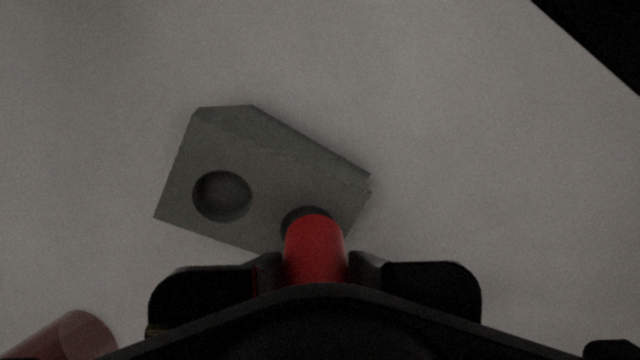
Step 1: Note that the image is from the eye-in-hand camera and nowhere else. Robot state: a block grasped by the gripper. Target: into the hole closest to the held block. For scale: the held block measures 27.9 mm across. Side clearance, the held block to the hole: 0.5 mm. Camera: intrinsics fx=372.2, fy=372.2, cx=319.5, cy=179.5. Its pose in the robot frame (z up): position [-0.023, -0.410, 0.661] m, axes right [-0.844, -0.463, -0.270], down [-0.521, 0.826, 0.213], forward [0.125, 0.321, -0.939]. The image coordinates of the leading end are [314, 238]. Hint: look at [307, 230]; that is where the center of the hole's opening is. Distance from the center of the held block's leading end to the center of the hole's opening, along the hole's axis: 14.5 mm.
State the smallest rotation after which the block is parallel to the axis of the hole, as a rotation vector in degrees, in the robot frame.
[2, -3, 1]
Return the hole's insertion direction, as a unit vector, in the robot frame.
[0.41, 0.00, -0.91]
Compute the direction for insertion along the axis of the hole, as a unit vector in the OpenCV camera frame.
[-0.10, -0.41, 0.91]
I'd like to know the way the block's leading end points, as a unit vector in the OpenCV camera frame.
[-0.03, -0.42, 0.91]
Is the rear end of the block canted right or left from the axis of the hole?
Left
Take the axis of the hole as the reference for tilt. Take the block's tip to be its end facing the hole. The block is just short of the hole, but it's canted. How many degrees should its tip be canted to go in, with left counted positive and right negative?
+4°
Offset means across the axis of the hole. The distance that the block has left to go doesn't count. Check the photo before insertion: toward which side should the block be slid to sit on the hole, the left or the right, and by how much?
The left, 2.6 mm
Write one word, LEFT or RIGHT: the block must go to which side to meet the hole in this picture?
LEFT
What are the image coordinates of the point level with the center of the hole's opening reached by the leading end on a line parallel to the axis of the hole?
[311, 223]
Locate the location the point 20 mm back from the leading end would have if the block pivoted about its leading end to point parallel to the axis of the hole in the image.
[317, 263]
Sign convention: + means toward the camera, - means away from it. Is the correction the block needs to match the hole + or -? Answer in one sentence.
The correction is -.
